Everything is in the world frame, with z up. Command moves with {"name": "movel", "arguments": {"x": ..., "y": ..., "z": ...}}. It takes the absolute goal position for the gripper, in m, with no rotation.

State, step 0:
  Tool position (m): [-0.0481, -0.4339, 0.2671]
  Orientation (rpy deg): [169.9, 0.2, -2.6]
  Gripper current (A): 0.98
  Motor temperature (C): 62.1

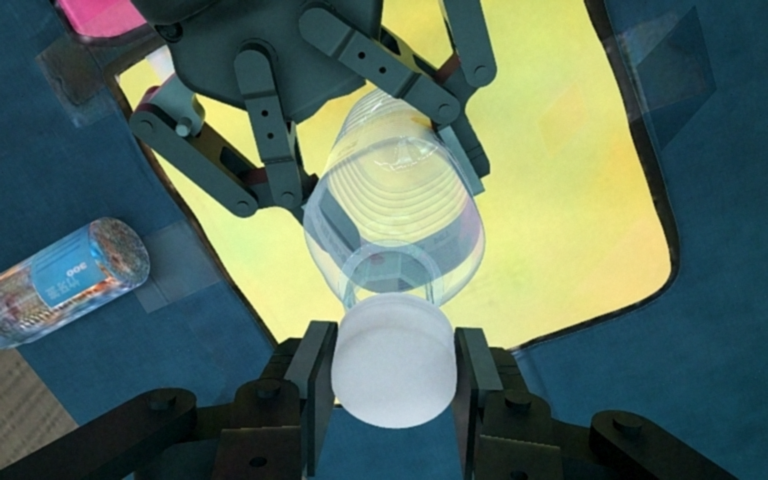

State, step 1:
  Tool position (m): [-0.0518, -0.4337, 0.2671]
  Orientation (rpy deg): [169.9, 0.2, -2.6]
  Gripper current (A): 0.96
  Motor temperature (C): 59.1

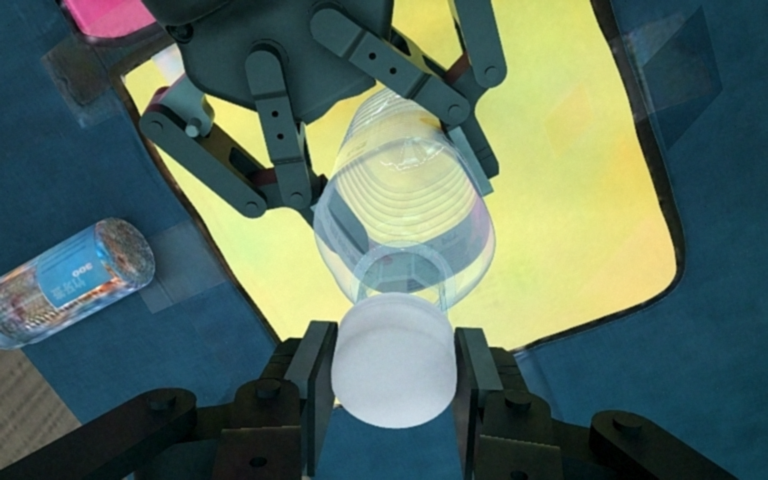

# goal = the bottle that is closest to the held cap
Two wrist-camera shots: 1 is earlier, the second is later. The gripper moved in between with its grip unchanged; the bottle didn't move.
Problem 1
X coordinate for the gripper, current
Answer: -0.0518 m

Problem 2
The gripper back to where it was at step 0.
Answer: {"name": "movel", "arguments": {"x": -0.0481, "y": -0.4339, "z": 0.2671}}
